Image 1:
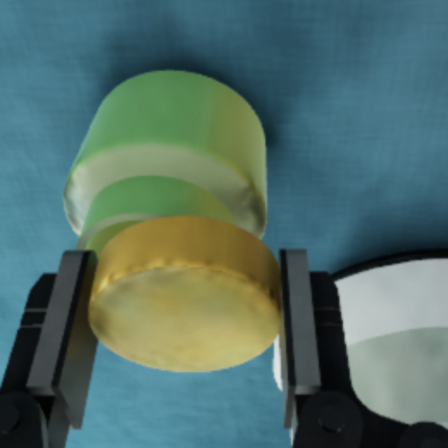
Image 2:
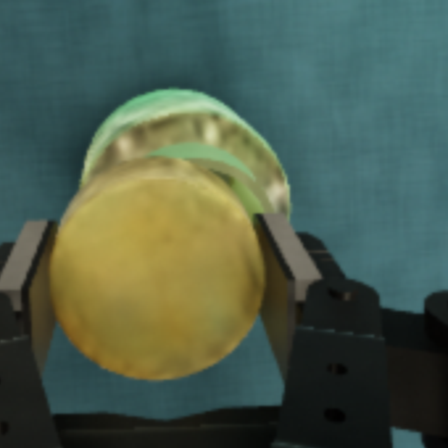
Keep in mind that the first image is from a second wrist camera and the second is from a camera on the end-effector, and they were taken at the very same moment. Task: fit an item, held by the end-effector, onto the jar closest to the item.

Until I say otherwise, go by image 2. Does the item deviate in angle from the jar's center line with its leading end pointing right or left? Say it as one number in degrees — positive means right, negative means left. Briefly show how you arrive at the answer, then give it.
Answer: Leading end at [155, 251]
10 mm back along its center line: [156, 271]
If it were straight, that would be at [159, 271]
The difference has a component of 2.8 px left
At about 4.52 px/mm, that's 2.8 / 4.52 = 0.6 mm
Its tail end leans asin(0.6 / 10) = 3° that way, so its leading end points right
Answer: 3
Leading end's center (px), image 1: [189, 276]
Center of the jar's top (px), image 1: [154, 266]
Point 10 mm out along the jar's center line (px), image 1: [148, 298]
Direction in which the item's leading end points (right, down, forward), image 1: [0.00, -0.70, 0.71]
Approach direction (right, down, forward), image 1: [0.06, -0.71, 0.71]
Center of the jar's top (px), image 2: [194, 241]
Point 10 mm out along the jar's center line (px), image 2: [199, 260]
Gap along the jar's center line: 3.1 mm
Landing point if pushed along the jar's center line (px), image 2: [154, 245]
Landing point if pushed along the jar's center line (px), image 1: [190, 267]
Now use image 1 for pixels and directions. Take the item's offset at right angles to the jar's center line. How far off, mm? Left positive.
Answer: -9.3 mm
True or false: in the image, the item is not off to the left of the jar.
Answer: True
